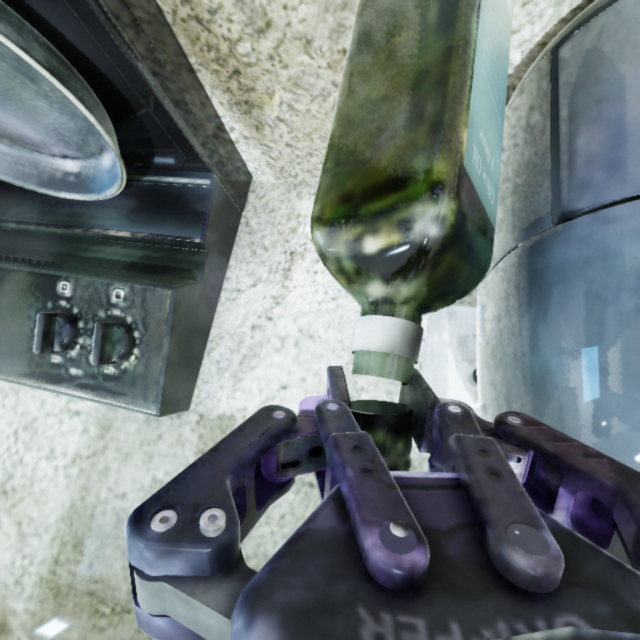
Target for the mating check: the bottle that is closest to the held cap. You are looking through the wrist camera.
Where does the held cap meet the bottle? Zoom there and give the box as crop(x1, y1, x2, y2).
crop(340, 350, 470, 480)
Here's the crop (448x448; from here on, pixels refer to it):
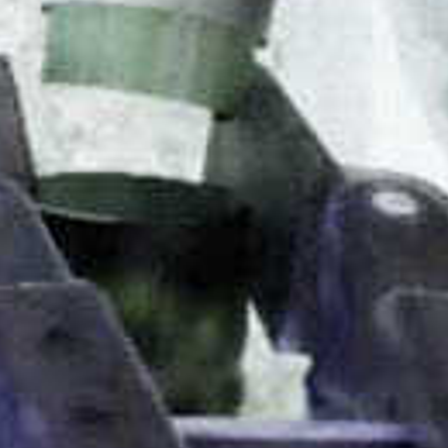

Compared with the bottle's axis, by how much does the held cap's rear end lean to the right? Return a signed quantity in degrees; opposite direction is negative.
7

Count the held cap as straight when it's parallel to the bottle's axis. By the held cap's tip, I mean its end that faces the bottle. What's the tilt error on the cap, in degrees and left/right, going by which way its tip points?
7° left

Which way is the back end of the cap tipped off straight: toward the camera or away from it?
The back end is tipped away from the camera.

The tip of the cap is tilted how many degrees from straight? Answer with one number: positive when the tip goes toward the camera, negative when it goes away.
+13°

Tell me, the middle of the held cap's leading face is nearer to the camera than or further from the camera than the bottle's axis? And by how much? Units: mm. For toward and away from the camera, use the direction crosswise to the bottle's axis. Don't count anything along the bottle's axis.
Can't tell exactly from this view: somewhere between 9.0 mm nearer and 11.0 mm further. I'd look again from closer, or from another side.

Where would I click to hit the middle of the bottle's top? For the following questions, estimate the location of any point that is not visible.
(140, 105)

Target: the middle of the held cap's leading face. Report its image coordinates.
(125, 194)

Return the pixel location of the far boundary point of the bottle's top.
(138, 114)

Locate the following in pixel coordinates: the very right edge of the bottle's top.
(246, 124)

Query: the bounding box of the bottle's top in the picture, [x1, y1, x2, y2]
[38, 84, 246, 125]

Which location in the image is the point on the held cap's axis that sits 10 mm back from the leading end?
(122, 275)

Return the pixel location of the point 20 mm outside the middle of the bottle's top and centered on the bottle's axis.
(116, 260)

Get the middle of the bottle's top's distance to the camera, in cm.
16.5 cm

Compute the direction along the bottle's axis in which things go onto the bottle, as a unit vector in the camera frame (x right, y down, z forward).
[0.19, -0.95, 0.23]

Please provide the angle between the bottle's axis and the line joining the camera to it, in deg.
85°

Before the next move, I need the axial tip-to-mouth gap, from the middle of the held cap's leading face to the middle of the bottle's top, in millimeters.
11.8 mm

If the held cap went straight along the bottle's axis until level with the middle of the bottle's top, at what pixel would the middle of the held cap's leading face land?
(139, 100)
